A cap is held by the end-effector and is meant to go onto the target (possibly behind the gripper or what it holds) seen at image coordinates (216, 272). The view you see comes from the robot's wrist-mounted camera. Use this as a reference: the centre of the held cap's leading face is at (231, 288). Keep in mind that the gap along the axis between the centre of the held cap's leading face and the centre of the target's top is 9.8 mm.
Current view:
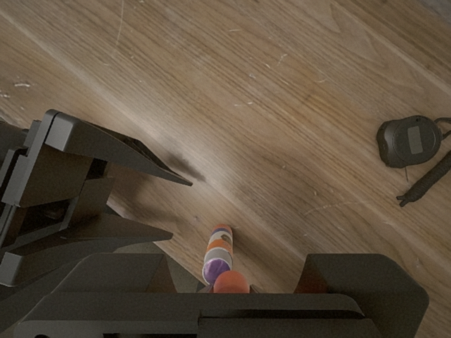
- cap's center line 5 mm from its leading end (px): (231, 291)
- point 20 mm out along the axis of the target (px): (215, 286)
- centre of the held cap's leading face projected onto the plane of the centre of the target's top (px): (231, 281)
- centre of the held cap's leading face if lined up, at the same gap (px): (216, 279)

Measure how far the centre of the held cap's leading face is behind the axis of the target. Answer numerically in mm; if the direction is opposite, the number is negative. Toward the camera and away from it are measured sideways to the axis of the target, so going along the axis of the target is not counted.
+6.4

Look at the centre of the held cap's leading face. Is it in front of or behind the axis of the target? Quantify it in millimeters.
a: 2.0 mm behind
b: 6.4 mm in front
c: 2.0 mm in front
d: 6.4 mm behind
d

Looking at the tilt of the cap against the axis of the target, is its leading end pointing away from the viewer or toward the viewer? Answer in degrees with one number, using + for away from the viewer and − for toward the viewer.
+7

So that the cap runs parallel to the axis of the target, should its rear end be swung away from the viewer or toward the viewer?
away

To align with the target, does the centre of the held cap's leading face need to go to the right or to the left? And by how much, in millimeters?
left, 12.3 mm

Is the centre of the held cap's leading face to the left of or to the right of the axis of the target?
right
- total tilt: 7°
